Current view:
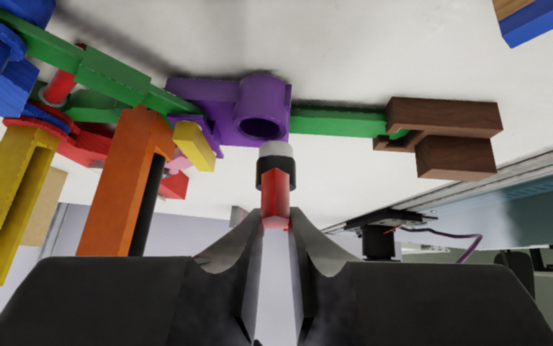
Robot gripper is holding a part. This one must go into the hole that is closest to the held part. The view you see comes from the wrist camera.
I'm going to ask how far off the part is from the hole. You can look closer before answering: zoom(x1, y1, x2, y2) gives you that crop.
zoom(160, 80, 350, 270)
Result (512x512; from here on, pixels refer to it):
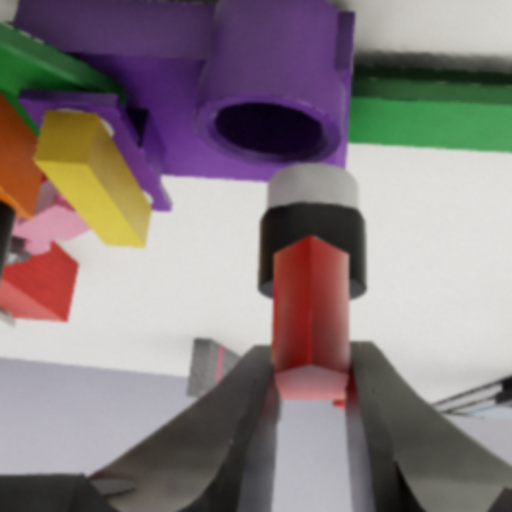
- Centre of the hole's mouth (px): [268, 134]
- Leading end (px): [313, 180]
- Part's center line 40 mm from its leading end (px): [311, 353]
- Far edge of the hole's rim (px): [267, 161]
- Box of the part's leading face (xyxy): [268, 160, 357, 197]
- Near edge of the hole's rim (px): [269, 104]
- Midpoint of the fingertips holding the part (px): [311, 325]
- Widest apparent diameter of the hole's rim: 116 px
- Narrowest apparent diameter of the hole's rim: 56 px
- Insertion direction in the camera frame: [0.08, -0.94, 0.33]
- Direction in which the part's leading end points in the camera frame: [0.01, -0.95, 0.33]
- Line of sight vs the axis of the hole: 62 degrees
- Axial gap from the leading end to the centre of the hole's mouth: 8.7 mm
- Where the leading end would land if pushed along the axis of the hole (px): [316, 146]
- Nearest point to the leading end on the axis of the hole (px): [264, 169]
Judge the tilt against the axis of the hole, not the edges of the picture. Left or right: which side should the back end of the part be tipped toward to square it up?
Left
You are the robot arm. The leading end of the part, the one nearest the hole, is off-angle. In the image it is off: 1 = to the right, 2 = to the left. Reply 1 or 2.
2
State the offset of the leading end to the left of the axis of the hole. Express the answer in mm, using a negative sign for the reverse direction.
-11.3
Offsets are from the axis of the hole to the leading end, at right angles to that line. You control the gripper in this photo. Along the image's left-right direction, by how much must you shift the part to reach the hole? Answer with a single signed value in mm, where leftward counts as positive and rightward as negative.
+11.3 mm
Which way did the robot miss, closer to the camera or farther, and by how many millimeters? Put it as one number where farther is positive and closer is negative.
+3.0 mm
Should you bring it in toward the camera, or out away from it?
In toward the camera
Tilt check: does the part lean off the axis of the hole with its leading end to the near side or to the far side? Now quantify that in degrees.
0 degrees
